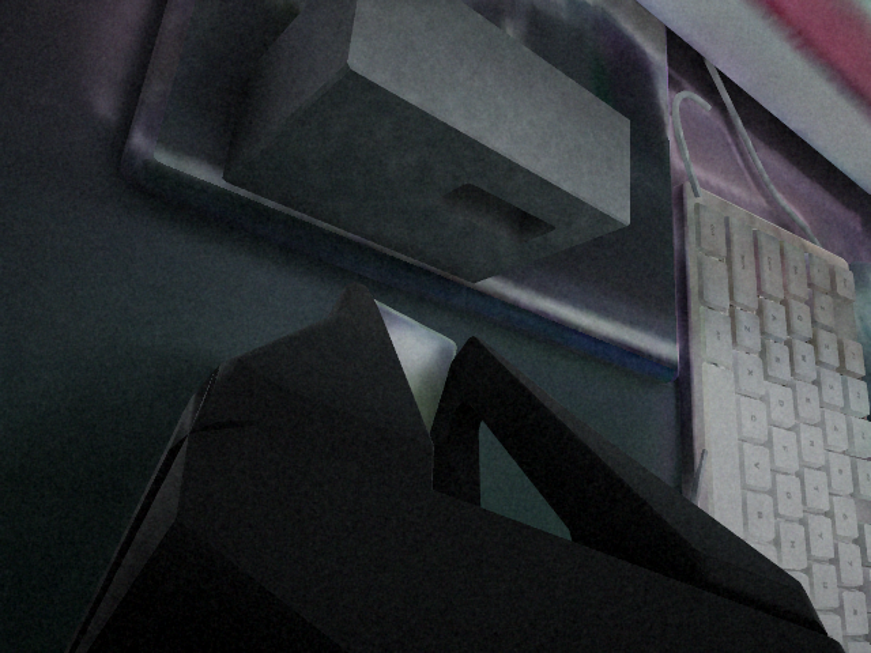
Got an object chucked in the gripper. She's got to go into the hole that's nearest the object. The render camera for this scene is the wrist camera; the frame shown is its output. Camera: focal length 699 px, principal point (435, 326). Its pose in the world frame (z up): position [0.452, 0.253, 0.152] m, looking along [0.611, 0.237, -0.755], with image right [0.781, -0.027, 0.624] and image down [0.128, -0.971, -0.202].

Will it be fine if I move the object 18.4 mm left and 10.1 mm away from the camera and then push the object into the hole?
Not yet. That move goes the wrong way. Swing the object's tail end 12 deg right and 2 deg away from the camera, pivoting on its leading end. Twist it 6 deg clockwise, as seen from its tail end. Move the object 18.4 mm right and 10.1 mm away from the camera. Then guide it straight in.
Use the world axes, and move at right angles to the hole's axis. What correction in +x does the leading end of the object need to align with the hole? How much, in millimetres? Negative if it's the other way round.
20.5
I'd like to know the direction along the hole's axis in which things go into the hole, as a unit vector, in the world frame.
[0.15, 0.99, 0.00]
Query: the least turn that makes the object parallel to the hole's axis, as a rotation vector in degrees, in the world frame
[-6, 1, 10]
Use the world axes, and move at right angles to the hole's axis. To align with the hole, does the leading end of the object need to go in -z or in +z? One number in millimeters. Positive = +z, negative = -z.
3.3
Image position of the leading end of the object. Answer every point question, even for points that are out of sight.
(401, 321)
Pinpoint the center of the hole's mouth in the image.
(496, 215)
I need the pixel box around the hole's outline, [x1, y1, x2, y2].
[431, 181, 558, 244]
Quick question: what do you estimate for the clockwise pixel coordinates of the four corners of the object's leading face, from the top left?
(341, 299), (360, 290), (460, 342), (437, 348)
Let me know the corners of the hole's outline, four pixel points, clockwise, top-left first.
(431, 202), (468, 181), (558, 228), (519, 244)
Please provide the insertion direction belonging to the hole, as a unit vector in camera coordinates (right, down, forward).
[0.09, -0.94, 0.33]
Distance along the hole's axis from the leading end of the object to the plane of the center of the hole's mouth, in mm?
31.5 mm
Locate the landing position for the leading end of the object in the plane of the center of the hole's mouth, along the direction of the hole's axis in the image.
(416, 186)
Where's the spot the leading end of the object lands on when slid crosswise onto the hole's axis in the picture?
(487, 344)
